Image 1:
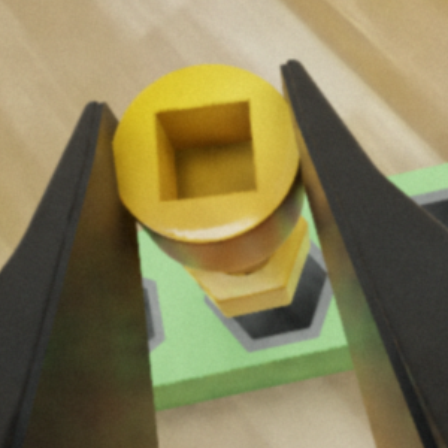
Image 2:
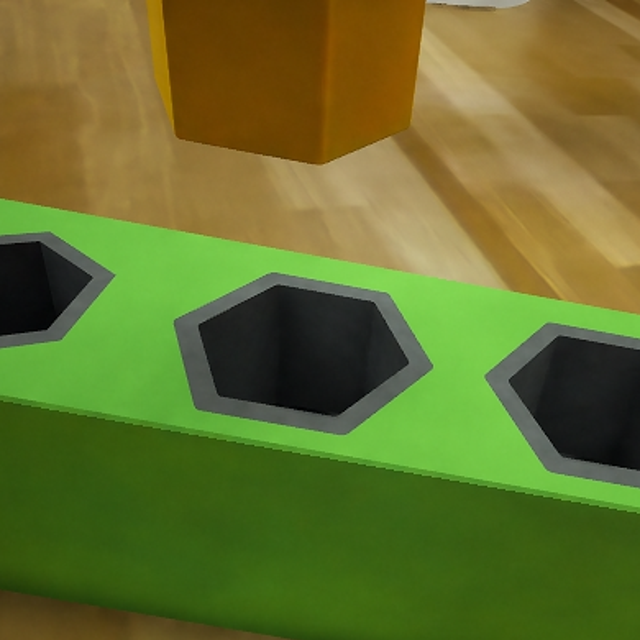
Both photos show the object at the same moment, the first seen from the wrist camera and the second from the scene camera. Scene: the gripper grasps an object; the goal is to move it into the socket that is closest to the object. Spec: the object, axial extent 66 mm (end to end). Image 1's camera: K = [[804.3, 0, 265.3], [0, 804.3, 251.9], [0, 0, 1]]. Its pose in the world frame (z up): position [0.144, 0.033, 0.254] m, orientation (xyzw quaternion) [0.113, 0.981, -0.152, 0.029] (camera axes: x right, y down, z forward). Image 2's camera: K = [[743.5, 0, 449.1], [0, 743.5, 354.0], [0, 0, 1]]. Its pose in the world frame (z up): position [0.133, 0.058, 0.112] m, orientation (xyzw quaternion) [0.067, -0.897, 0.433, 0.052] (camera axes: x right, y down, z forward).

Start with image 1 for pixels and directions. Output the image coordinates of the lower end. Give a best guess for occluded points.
(248, 258)
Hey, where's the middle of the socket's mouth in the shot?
(271, 285)
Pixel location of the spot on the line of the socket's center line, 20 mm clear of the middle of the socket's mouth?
(264, 265)
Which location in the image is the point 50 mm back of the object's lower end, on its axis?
(219, 186)
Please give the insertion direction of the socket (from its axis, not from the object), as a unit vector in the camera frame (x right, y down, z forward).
[0.09, 0.29, 0.95]
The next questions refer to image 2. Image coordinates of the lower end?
(283, 105)
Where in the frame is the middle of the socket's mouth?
(303, 344)
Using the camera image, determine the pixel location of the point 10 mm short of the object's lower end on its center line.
(283, 12)
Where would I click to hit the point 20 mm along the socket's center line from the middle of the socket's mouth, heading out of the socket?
(308, 222)
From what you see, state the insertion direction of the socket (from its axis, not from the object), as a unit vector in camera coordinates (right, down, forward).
[-0.15, 0.77, 0.62]
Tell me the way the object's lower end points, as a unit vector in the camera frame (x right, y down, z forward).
[-0.15, 0.74, 0.65]
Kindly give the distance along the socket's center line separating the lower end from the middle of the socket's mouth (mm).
35.5 mm
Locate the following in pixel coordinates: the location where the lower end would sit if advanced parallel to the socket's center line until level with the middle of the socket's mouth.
(280, 350)
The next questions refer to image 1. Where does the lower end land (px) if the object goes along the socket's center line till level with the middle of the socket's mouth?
(263, 296)
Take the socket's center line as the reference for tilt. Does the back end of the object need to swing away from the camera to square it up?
Yes
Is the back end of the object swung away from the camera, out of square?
No
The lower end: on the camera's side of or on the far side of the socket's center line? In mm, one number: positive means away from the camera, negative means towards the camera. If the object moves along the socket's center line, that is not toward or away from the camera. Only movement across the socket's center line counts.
-1.9
